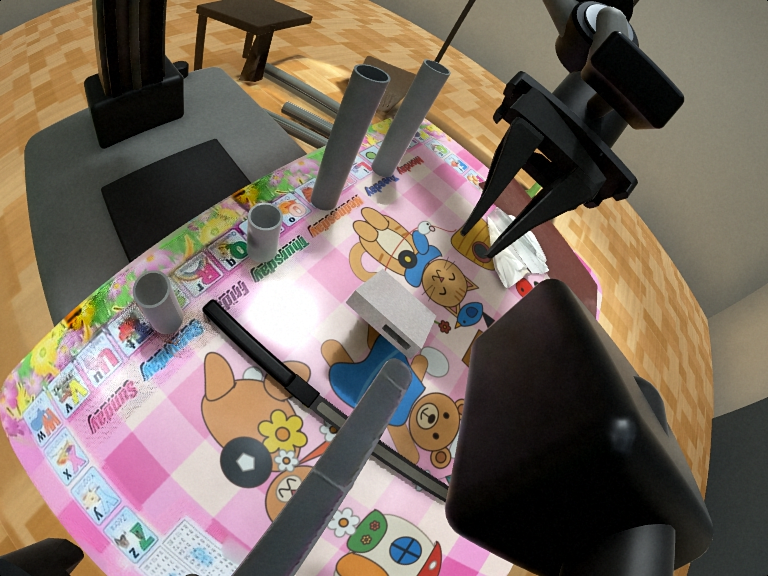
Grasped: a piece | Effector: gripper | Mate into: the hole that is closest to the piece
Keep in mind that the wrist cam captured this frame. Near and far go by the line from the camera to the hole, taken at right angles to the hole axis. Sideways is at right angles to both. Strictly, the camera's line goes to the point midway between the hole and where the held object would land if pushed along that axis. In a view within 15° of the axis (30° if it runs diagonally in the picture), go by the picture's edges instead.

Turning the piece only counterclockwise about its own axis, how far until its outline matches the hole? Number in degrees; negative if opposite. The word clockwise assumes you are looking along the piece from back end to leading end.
2

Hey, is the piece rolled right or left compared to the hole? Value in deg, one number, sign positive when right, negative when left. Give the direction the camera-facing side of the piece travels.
2

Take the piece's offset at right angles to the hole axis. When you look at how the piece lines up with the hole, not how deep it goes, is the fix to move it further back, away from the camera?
No

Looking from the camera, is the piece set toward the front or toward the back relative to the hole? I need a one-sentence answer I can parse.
It is set toward the back.

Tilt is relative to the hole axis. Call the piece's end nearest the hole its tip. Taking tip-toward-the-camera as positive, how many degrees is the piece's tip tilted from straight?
14 degrees

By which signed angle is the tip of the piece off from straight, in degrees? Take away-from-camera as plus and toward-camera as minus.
-14°
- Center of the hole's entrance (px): (396, 337)
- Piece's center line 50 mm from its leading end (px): (365, 426)
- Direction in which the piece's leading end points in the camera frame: [0.42, -0.47, 0.78]
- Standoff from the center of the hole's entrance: 3 mm
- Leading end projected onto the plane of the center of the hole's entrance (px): (404, 362)
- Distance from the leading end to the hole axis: 17 mm
